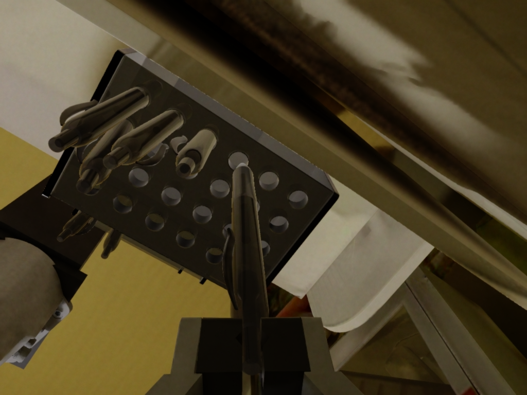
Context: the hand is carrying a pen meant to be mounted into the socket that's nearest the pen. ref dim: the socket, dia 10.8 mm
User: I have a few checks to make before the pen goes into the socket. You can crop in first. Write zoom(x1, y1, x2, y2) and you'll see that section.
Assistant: zoom(180, 120, 280, 220)
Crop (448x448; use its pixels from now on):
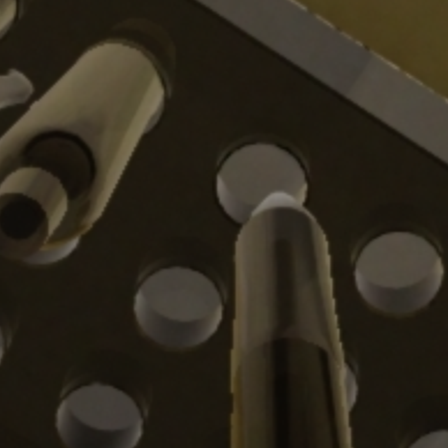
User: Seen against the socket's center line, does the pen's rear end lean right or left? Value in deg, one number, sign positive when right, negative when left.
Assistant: 1.2
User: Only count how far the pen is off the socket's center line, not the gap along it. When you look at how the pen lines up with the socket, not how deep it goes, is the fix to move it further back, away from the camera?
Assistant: No
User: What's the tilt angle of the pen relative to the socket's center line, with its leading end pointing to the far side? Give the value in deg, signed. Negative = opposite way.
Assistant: -1.3
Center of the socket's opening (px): (261, 187)
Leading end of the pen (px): (279, 204)
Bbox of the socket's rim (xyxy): [216, 144, 306, 229]
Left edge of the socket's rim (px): (216, 185)
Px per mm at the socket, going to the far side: 7.8
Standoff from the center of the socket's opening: 2.0 mm
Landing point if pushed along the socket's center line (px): (279, 199)
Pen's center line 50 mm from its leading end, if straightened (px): (277, 356)
